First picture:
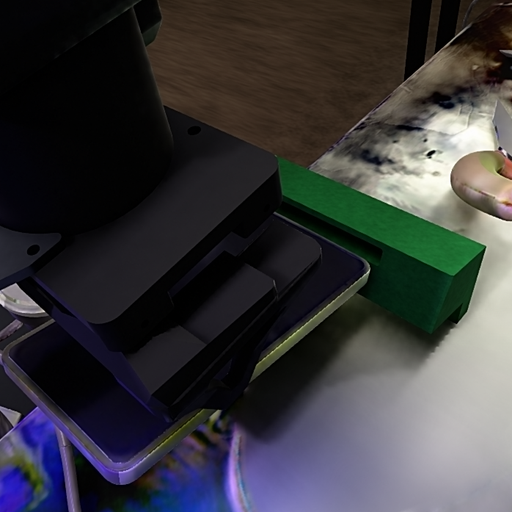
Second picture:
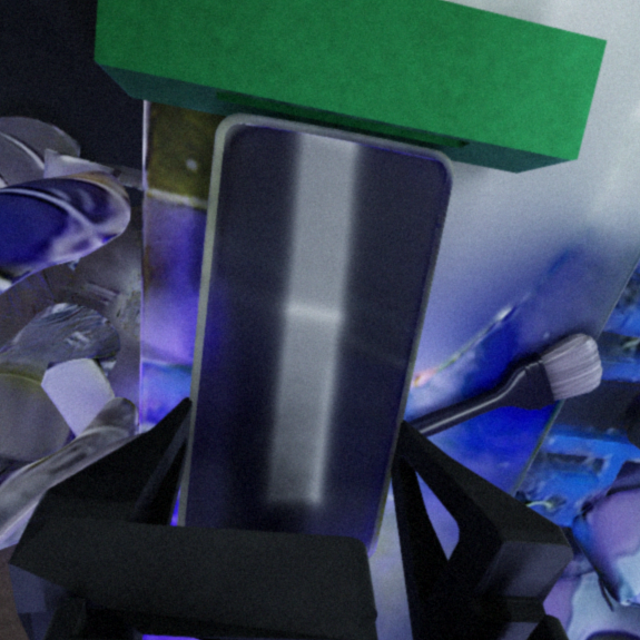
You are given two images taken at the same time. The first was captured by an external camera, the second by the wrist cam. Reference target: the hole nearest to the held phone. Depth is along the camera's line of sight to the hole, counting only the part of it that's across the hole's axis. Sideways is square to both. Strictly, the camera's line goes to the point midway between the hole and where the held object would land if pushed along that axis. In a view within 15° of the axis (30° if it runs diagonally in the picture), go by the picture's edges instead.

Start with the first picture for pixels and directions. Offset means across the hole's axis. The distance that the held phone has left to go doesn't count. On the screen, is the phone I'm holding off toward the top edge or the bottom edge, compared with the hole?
bottom

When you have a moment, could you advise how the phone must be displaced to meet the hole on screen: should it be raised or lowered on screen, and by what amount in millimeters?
Raised, 4 mm

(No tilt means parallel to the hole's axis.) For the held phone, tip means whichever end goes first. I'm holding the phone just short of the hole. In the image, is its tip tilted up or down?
Up

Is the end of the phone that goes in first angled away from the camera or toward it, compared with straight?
toward

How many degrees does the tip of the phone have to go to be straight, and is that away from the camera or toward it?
2°, away from the camera

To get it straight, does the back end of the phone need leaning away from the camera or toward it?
Toward the camera

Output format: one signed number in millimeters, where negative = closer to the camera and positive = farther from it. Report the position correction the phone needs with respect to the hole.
-5
